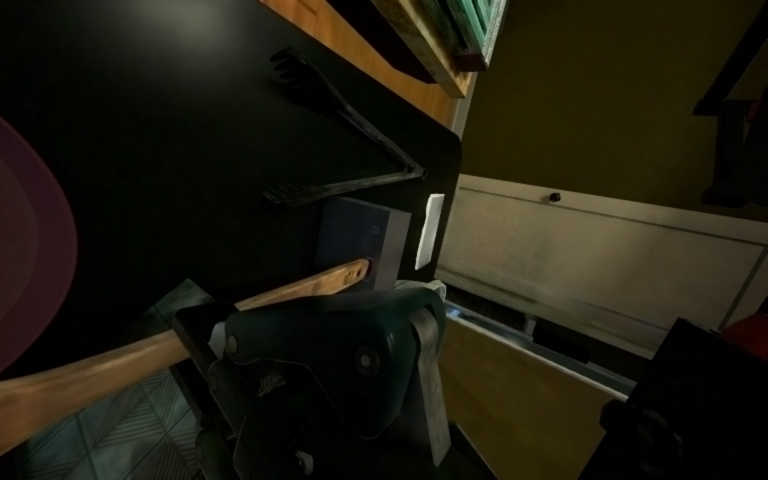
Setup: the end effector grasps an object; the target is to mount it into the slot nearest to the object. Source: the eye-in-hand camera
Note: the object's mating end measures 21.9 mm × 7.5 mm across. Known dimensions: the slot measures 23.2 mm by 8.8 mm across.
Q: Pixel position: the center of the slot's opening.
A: (367, 269)

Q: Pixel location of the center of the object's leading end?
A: (364, 267)

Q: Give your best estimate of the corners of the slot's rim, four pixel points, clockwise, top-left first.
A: (366, 257), (373, 260), (368, 281), (362, 278)

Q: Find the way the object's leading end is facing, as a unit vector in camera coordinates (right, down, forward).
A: [0.36, -0.09, 0.93]

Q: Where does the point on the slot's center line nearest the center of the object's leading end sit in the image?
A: (364, 270)

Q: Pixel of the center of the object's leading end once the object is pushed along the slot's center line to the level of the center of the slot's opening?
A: (367, 266)

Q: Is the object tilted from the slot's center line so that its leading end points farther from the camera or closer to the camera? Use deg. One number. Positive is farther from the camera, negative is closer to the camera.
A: 11

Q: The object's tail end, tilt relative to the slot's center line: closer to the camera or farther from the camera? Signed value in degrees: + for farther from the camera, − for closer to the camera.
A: -11

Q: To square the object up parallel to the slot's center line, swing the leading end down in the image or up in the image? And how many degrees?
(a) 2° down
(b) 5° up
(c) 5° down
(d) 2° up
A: c

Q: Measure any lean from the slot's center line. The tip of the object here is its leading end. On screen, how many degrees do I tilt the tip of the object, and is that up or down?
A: 5°, down

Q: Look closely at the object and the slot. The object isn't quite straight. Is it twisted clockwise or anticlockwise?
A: clockwise

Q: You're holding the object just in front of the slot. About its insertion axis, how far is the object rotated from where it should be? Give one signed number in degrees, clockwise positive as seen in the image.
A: +6°
